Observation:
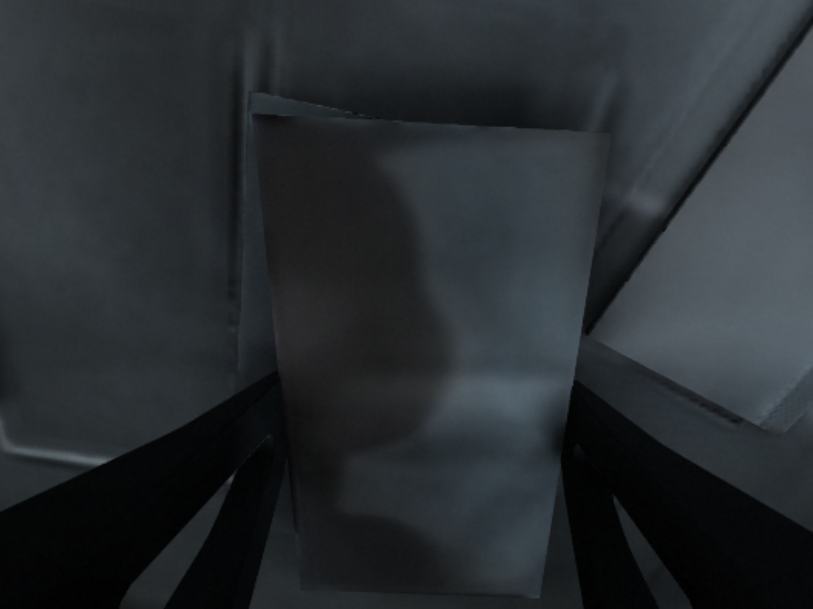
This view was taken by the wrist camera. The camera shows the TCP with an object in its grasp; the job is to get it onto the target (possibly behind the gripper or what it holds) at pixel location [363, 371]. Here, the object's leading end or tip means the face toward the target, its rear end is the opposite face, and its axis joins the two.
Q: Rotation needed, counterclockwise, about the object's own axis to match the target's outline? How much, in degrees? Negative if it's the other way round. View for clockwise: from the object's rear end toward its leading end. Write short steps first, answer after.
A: Across its leading end, its midline runs from (285, 395) to (566, 405)
Matched to the target, that would run from (285, 376) to (562, 424)
So it's rolled about 9° counterclockwise
Answer: -9
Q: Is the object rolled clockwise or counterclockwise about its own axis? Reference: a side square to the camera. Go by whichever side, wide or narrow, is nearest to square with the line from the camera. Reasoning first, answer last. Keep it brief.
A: Across its leading end, its midline runs from (285, 395) to (566, 405)
Square to the camera, that would run from (285, 392) to (566, 408)
So it's rolled about 2° counterclockwise
Answer: Counterclockwise
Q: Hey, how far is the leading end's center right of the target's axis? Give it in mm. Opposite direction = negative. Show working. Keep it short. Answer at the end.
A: Leading end at (426, 400), target at (363, 371)
Gap along the axis ≈ 11.3 mm
Pushed straight on, it lands at (428, 375)
Its miss has a component of 64.4 px right
Scale that way ≈ 4.13 px/mm
Offset = 64.4 / 4.13 = 15.6 mm
Answer: 15.6
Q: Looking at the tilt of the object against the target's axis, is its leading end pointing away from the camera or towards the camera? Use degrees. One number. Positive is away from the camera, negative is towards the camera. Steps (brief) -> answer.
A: If it were straight, the object would be seen about 33° from end-on
It's seen about 32° from end-on
Its rear end leans 33 - 32 = 1° towards the camera, so its leading end points away from the camera
Answer: 1
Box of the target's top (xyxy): [228, 88, 552, 558]
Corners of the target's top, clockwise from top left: (246, 88), (552, 155), (441, 558), (228, 526)
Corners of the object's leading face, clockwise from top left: (257, 114), (610, 129), (537, 588), (303, 582)
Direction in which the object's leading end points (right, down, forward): [0.00, -0.40, 0.92]
